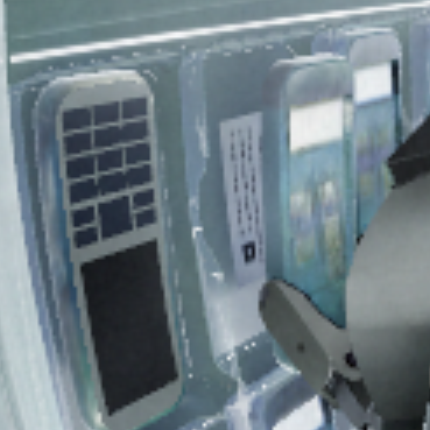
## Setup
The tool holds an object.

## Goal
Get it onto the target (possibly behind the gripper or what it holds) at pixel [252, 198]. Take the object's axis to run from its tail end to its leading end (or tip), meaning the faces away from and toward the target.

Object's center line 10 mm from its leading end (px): (318, 215)
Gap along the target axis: 31.9 mm
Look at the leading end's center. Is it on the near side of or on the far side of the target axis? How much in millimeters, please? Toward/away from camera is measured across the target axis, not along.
Hard to tell from this view: somewhere between 10.0 mm to the near side and 1.0 mm to the far side. A closer look or another angle would help.
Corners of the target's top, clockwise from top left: (219, 121), (269, 108), (284, 266), (237, 289)
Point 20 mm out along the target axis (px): (285, 202)
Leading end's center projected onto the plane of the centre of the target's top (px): (244, 203)
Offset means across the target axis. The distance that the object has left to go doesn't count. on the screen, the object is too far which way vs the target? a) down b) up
a
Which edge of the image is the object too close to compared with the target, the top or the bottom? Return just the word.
bottom
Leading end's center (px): (299, 211)
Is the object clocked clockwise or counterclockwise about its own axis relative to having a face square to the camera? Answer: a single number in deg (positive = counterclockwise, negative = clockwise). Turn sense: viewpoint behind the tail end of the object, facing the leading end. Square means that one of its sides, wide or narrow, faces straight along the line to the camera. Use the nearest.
20.9
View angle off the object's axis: 53.0 degrees
